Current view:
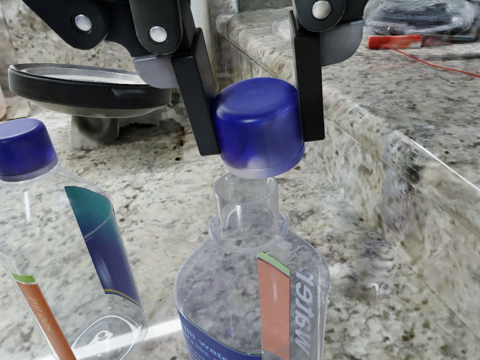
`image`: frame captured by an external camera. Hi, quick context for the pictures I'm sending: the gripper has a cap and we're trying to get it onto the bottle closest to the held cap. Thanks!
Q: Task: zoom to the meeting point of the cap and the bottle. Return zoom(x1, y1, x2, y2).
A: zoom(150, 50, 350, 250)
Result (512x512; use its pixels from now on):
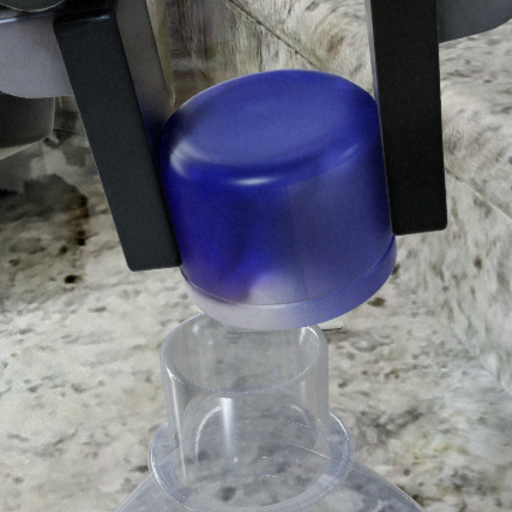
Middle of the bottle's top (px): [243, 348]
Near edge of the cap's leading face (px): [296, 330]
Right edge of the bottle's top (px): [328, 343]
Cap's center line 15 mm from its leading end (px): [273, 171]
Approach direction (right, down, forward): [0.07, 0.84, 0.54]
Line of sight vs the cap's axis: 53.4 deg
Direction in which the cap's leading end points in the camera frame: [0.18, 0.74, 0.64]
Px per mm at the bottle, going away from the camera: 3.7
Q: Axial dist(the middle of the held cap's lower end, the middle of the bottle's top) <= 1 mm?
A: No
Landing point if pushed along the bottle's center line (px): [291, 338]
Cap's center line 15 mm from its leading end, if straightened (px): [284, 162]
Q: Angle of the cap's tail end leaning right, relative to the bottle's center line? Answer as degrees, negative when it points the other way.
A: -6.3
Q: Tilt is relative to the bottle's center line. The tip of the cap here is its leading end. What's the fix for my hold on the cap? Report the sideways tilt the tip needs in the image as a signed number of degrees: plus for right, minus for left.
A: -6.3°
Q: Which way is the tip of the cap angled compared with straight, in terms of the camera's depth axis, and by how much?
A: Away from the camera, 7.8°
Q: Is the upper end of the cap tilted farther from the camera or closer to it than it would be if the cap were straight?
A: closer
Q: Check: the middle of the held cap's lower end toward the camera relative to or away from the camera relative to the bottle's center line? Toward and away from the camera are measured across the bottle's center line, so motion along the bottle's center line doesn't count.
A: Away
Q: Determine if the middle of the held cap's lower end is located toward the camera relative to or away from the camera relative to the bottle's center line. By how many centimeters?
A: Away, 0.19 cm
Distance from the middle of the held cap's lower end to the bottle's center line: 0.76 cm
